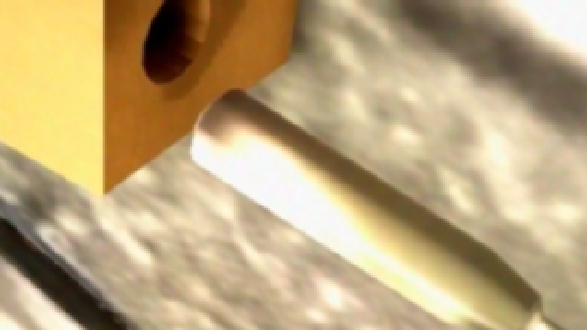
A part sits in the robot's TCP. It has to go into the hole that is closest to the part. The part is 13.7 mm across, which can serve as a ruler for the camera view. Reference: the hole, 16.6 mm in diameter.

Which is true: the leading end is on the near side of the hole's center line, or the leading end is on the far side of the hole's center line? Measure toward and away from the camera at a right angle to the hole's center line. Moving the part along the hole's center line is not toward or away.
far side

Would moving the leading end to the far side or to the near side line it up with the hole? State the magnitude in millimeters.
near side, 5.3 mm

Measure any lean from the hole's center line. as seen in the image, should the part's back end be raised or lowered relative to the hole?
it should be raised.

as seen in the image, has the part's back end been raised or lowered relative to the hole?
it's been lowered.

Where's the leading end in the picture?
[209, 120]

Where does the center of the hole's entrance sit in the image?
[177, 34]

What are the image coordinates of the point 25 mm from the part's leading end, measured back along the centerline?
[337, 202]

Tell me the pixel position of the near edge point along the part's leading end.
[193, 112]

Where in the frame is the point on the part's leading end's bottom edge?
[189, 153]

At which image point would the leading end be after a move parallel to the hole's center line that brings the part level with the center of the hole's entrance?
[165, 96]
